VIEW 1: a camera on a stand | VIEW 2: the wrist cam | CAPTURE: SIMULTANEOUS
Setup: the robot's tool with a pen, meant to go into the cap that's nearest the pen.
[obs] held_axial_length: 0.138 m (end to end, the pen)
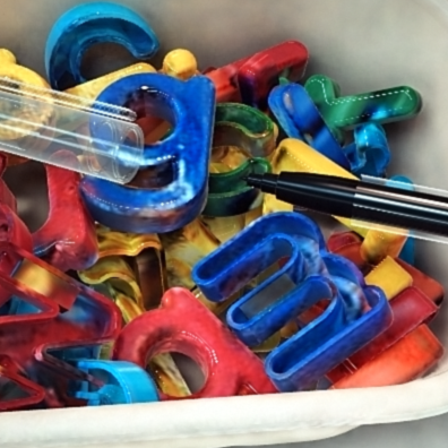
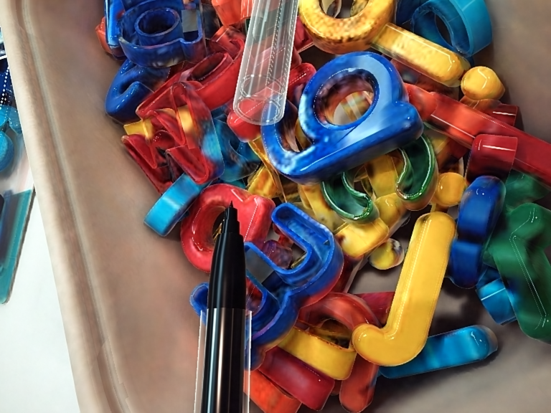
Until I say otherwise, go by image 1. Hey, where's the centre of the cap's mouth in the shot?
(130, 154)
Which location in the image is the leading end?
(237, 177)
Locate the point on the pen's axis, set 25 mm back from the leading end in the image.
(389, 206)
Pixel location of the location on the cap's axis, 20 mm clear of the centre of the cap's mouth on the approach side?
(239, 183)
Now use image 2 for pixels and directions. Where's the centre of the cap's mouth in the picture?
(258, 111)
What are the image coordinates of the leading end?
(231, 199)
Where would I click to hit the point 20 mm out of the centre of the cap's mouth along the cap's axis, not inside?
(242, 203)
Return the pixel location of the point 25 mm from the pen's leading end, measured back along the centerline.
(224, 345)
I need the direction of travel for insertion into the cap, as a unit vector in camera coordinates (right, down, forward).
[0.13, -0.93, 0.36]
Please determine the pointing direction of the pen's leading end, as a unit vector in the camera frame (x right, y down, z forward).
[0.00, -0.93, 0.37]
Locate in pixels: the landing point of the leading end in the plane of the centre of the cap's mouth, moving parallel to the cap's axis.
(248, 105)
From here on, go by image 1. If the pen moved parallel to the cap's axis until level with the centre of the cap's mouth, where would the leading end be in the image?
(125, 148)
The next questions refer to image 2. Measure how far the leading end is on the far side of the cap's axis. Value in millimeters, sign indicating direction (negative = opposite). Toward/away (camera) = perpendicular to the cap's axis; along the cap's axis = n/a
-1.5
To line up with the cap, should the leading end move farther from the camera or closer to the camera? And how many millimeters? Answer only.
farther, 1.5 mm
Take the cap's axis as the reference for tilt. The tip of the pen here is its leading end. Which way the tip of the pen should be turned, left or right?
It should be turned to the right.
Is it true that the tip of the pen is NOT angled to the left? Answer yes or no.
no
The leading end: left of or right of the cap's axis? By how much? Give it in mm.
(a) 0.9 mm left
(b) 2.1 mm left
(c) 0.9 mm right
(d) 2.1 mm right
b
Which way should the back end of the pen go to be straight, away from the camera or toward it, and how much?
Away from the camera, 2 degrees.
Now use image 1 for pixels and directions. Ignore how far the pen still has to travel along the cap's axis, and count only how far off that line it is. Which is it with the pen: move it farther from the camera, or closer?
Move it farther from the camera, 2.5 mm.
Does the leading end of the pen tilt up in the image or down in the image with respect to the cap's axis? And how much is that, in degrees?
down, 4°
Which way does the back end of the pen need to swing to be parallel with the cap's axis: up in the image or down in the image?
down
